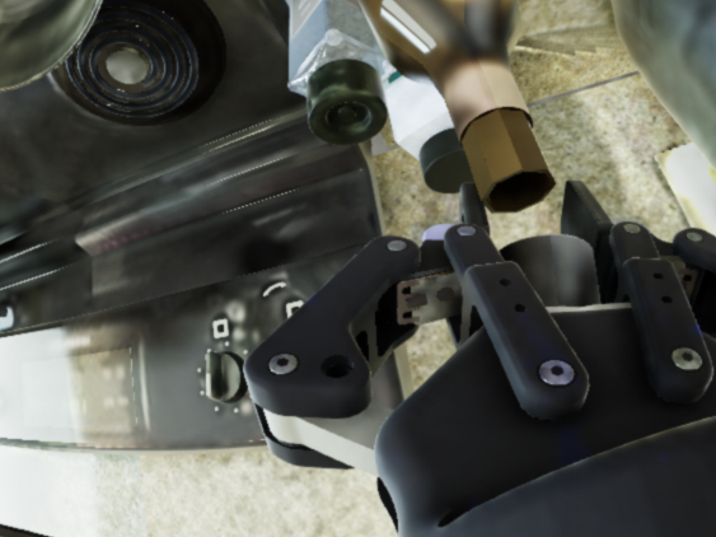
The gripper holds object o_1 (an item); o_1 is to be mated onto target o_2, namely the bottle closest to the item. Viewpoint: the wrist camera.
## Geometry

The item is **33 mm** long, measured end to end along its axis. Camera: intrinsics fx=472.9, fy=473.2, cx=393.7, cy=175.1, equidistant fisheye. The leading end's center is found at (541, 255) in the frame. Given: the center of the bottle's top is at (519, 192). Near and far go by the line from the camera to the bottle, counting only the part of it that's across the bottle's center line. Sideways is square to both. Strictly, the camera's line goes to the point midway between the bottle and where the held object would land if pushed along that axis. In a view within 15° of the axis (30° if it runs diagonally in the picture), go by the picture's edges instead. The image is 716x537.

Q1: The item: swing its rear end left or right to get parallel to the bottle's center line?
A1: Right
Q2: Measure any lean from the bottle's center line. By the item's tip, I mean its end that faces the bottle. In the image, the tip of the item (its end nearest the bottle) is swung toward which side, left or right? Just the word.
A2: right
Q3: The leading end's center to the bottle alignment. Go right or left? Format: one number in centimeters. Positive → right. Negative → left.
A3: 0.0
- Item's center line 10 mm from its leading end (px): (545, 286)
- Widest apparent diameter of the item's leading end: 102 px
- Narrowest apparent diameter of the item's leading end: 41 px
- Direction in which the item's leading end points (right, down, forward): [0.04, -0.83, 0.56]
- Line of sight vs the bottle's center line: 60°
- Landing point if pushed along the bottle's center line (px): (519, 192)
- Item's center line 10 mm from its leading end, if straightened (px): (551, 285)
